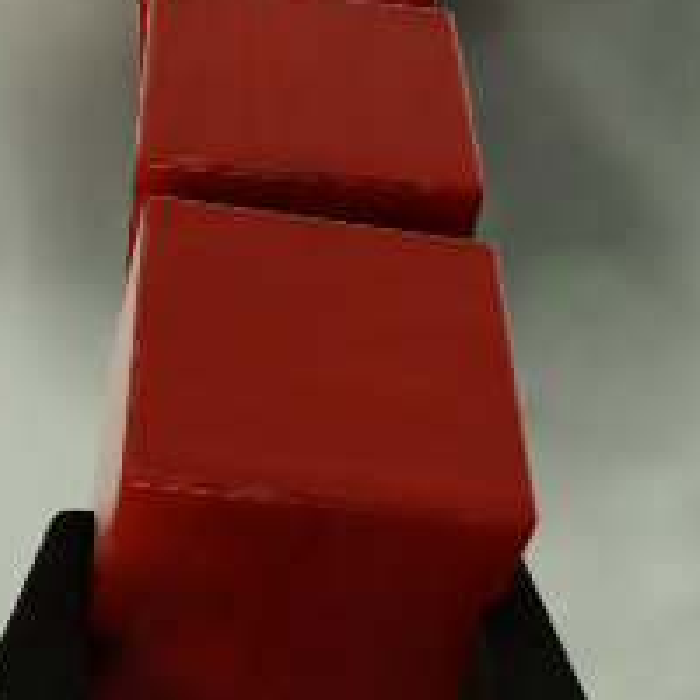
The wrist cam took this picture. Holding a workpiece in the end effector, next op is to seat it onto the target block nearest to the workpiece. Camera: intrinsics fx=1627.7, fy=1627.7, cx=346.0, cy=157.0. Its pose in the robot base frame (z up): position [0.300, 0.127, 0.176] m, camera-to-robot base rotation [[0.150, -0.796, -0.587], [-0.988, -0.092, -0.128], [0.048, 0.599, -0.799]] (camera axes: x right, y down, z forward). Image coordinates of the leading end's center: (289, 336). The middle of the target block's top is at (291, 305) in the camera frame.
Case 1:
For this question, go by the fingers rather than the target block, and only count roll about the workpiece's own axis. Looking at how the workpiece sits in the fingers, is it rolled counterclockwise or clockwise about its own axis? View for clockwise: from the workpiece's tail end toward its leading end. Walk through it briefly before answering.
Across its leading end, its midline runs from (120, 314) to (452, 357)
Square in the fingers, that would run from (119, 334) to (457, 337)
So it's rolled about 10° clockwise
So: clockwise
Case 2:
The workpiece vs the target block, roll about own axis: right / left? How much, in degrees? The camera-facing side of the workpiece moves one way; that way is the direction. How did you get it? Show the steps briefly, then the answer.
Across its leading end, its midline runs from (120, 314) to (452, 357)
Matched to the target block, that would run from (119, 322) to (455, 349)
So it's rolled about 4° right
So: right, 4°
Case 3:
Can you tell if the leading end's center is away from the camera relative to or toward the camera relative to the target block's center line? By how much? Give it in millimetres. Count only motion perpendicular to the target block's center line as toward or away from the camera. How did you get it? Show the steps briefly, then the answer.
Leading end at (289, 336), target block at (291, 305)
Gap along the axis ≈ 2.6 mm
Pushed straight on, it lands at (289, 317)
Its miss has a component of 12.4 px away from the camera
Scale that way ≈ 7.89 px/mm
Offset = 12.4 / 7.89 = 1.6 mm
So: away, 1.6 mm
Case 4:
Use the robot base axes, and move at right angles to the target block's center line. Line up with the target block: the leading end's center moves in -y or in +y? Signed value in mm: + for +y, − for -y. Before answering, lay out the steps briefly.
Move right ≈ 0.3 mm, along [0.15, -0.99, 0.00]
Move away from the camera ≈ -1.6 mm, along [-0.99, -0.15, 0.00]
y: 0.3 × -0.99 + -1.6 × -0.15 = -0.1 mm
So: -0.1
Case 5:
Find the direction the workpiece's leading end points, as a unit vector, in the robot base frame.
[0.06, 0.00, -1.00]
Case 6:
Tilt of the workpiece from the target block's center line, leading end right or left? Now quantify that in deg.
right, 1°
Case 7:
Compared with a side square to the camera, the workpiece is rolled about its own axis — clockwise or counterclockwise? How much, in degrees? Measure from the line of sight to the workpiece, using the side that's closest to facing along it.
clockwise, 12°
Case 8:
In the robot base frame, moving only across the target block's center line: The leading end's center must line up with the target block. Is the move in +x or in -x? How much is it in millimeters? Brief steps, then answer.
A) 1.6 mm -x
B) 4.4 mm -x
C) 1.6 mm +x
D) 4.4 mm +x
Move right ≈ 0.3 mm, along [0.15, -0.99, 0.00]
Move away from the camera ≈ -1.6 mm, along [-0.99, -0.15, 0.00]
x: 0.3 × 0.15 + -1.6 × -0.99 = 1.6 mm
So: C
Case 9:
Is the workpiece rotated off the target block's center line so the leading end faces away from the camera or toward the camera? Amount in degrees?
toward, 4°
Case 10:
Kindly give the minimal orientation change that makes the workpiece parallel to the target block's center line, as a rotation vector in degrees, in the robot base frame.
[0, 4, 0]
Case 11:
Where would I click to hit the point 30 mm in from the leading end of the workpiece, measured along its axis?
(293, 613)
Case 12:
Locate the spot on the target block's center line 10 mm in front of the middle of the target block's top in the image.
(294, 380)
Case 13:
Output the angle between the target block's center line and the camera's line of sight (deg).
42°
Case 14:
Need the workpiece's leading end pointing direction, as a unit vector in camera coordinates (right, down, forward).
[-0.04, -0.65, 0.76]
